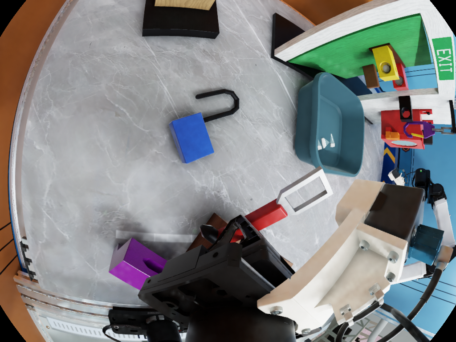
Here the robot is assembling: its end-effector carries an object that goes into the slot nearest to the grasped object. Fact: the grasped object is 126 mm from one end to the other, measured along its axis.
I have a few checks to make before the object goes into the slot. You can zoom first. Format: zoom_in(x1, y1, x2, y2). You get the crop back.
zoom_in(100, 50, 380, 330)
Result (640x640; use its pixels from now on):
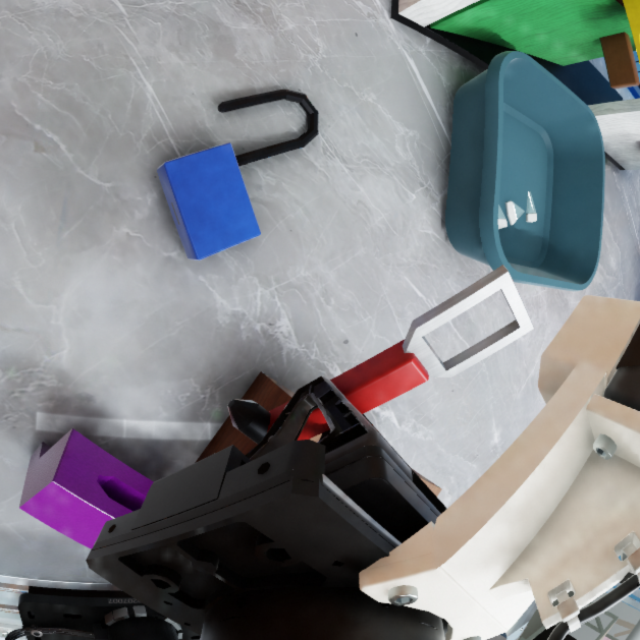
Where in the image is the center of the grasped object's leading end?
(258, 439)
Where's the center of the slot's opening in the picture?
(135, 501)
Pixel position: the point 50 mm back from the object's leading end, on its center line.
(351, 394)
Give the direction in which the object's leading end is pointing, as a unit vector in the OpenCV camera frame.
[-0.79, 0.52, 0.33]
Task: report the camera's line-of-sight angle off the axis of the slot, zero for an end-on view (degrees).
44.2°
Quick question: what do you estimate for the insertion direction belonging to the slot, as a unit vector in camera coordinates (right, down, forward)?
[-0.76, 0.63, 0.17]
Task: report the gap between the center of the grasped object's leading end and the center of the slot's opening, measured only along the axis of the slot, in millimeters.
88.3 mm
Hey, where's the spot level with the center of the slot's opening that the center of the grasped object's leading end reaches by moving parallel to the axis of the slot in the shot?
(141, 511)
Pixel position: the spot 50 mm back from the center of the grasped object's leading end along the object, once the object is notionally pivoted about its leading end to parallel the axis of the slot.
(346, 377)
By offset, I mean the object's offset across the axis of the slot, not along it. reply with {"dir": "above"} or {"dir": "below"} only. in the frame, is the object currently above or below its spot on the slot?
{"dir": "below"}
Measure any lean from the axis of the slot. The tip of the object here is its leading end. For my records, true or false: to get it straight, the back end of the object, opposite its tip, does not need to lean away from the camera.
False
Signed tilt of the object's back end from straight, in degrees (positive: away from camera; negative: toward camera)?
-7.4°
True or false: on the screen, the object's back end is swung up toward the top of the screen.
False
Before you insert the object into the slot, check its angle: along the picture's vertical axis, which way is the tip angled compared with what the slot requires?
Up
